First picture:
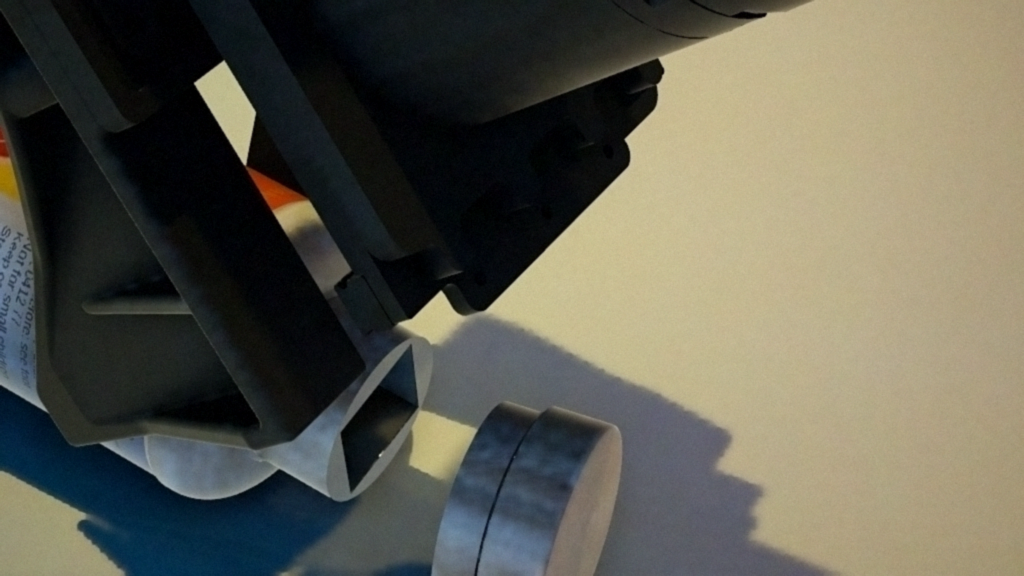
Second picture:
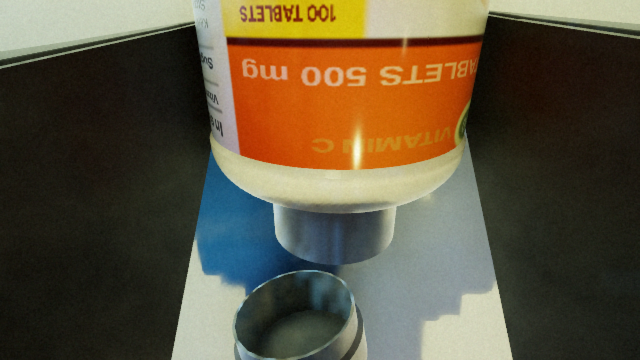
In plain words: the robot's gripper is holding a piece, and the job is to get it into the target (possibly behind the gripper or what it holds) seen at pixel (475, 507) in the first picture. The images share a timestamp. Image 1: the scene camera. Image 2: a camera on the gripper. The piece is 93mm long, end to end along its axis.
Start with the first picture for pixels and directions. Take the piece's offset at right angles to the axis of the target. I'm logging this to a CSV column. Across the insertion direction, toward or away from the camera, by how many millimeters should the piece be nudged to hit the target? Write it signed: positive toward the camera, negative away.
13.3
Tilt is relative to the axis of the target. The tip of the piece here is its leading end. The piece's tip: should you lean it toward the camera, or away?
away
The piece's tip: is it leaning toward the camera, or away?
toward
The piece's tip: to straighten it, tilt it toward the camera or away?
Away, by 3°.
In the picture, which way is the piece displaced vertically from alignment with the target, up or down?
Up
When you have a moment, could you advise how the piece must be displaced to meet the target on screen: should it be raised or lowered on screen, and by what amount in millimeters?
Lowered, 9.1 mm
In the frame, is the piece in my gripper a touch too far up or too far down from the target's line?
up
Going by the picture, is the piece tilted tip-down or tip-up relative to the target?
tip-down
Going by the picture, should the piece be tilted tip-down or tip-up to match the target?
tip-up
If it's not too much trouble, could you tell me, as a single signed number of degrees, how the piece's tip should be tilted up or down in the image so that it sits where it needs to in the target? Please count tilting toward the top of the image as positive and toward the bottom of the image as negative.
+11°
